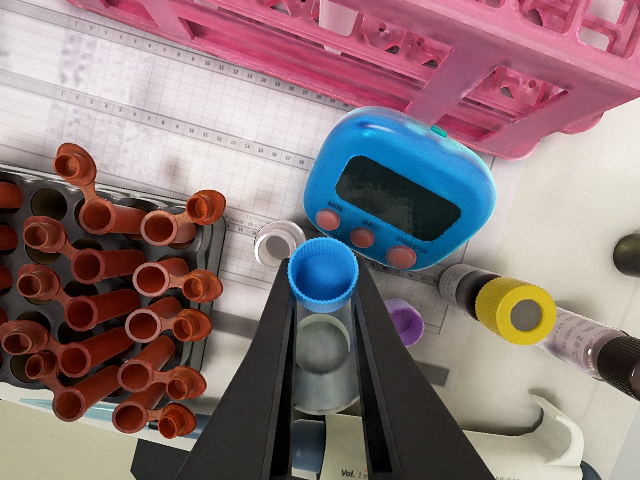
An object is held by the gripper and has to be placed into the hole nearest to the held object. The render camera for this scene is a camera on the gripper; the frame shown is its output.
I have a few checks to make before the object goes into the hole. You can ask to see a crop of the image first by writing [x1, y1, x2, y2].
[240, 210, 420, 390]
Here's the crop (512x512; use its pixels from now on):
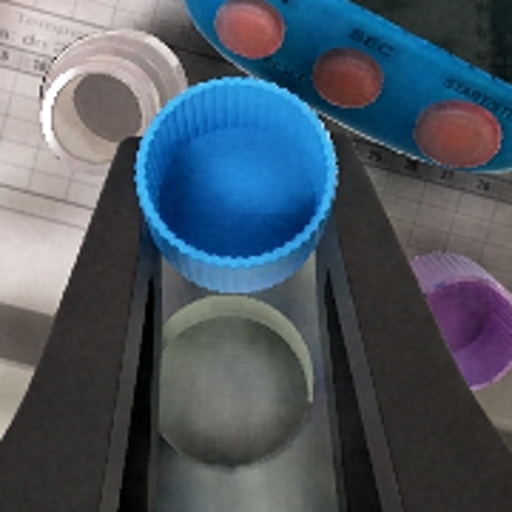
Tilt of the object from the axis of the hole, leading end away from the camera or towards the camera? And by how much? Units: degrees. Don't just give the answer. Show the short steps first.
If it were straight, the object would be seen about 28° from end-on
It's seen about 16° from end-on
Its back end leans 28 - 16 = 12° towards the camera, so its leading end points away from the camera
=> 12° away
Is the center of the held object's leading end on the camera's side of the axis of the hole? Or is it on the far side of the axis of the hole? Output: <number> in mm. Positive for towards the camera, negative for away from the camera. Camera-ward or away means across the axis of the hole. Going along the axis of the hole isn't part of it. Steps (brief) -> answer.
Leading end at [236, 206], hole at [228, 376]
Gap along the axis ≈ 29.3 mm
Pushed straight in, it lands at [236, 300]
Its miss has a component of 75.2 px away from the camera
Scale that way ≈ 6.82 px/mm
Offset = 75.2 / 6.82 = 11.0 mm
=> -11.0
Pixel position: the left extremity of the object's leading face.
[147, 206]
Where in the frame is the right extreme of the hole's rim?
[313, 375]
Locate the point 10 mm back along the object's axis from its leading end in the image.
[236, 179]
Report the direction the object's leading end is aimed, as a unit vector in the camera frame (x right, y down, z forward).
[0.01, 0.42, 0.91]
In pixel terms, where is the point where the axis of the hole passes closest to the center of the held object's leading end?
[226, 293]
